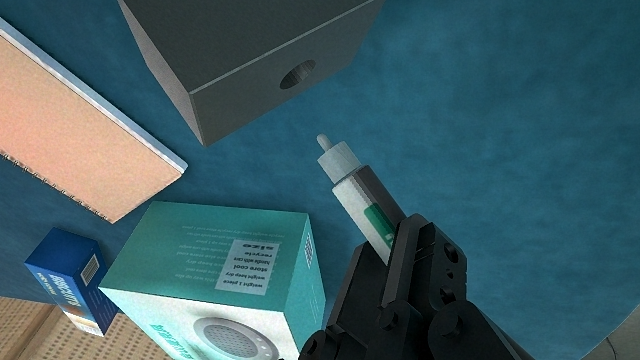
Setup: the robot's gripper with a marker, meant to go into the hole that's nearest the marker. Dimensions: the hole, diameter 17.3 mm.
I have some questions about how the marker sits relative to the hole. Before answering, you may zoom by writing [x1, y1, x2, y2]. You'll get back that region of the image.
[170, 20, 440, 290]
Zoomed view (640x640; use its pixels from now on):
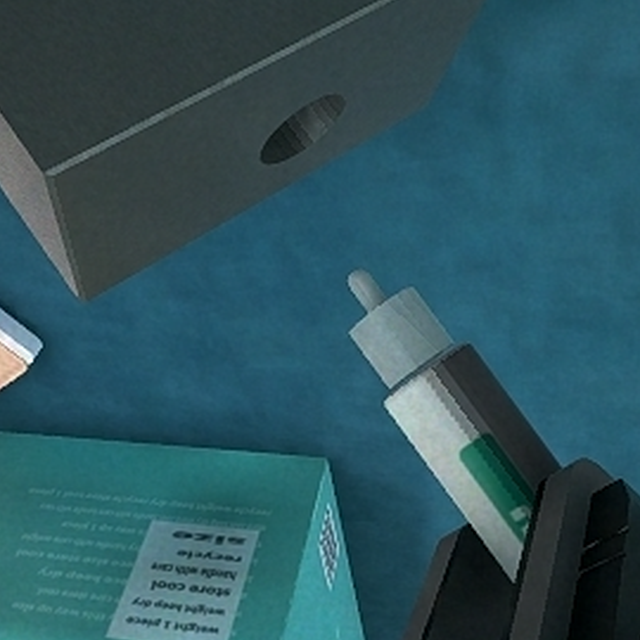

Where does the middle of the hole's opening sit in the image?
(302, 130)

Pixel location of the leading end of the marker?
(352, 271)

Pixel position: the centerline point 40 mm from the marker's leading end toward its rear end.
(507, 482)

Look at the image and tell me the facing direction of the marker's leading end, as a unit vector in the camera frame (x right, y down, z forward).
[-0.58, -0.81, 0.07]

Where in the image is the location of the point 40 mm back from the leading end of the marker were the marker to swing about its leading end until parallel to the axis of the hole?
(505, 483)

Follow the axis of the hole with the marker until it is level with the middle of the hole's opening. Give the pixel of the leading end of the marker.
(259, 142)

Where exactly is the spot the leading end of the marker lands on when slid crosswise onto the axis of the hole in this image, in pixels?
(391, 252)

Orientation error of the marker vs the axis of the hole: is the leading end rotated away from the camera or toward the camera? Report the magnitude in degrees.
Away, 1°

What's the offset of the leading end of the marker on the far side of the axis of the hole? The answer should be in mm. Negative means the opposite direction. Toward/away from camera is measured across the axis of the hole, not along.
-7.9

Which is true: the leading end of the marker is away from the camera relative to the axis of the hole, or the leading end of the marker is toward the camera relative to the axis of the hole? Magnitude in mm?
Toward, 7.9 mm

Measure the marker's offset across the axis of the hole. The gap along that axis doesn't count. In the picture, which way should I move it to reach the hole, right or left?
right
